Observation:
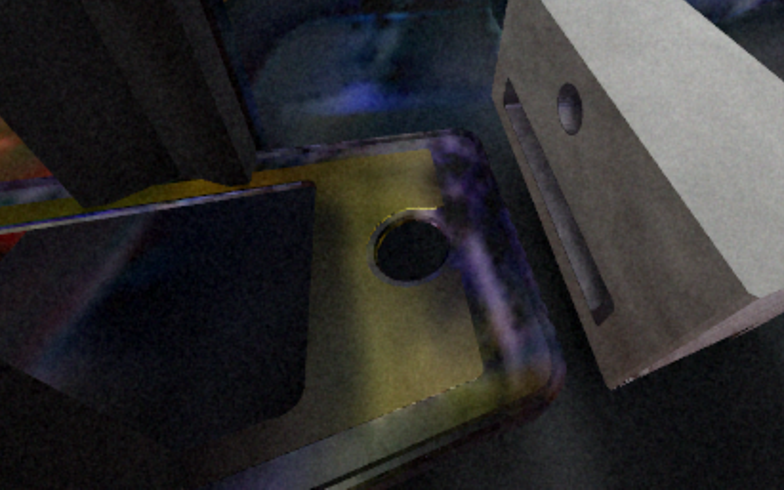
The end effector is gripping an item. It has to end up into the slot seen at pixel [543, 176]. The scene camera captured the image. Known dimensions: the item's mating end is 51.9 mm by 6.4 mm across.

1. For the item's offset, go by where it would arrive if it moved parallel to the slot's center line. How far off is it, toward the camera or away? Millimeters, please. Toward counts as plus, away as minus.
+8.3 mm
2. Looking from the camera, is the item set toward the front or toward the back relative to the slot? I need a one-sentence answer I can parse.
It is set toward the front.
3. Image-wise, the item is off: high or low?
Low
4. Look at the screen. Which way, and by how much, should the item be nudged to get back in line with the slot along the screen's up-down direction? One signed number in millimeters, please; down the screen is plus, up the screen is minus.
-8.9 mm
